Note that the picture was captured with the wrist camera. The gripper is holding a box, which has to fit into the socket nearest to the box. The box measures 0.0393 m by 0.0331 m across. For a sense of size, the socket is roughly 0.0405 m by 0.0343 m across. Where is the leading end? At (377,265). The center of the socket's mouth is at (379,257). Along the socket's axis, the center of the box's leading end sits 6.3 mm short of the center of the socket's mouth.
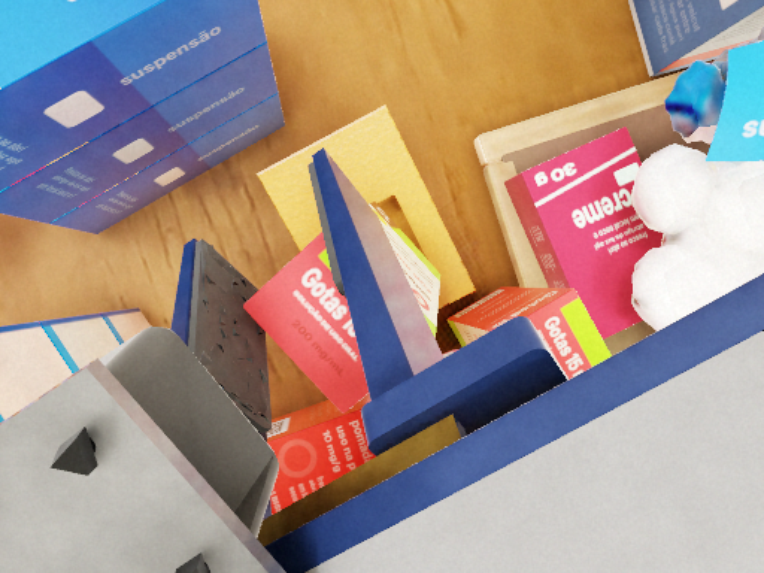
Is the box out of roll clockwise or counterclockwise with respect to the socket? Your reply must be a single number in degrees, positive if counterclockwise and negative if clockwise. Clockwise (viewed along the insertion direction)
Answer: 16
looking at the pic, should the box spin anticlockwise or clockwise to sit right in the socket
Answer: clockwise
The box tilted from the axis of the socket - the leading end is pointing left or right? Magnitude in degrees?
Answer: Right, 6 deg
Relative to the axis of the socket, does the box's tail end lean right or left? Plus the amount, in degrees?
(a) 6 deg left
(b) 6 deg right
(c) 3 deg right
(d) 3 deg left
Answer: a
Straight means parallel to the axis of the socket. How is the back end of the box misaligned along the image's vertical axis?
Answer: Tilted up
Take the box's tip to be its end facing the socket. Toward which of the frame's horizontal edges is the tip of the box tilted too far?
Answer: Toward the bottom edge
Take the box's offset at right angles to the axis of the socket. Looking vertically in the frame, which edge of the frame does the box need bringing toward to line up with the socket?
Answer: The top edge
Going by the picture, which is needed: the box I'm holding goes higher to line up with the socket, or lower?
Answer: higher
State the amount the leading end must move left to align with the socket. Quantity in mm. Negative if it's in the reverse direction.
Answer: -0.8
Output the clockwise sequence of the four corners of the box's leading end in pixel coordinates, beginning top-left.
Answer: (314,255), (374,200), (441,274), (379,327)
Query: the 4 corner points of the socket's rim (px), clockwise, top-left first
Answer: (318,233), (394,194), (438,281), (365,317)
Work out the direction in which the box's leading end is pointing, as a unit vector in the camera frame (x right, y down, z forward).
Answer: [0.11, -0.20, 0.97]
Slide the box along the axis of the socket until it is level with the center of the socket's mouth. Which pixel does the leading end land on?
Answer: (377,261)
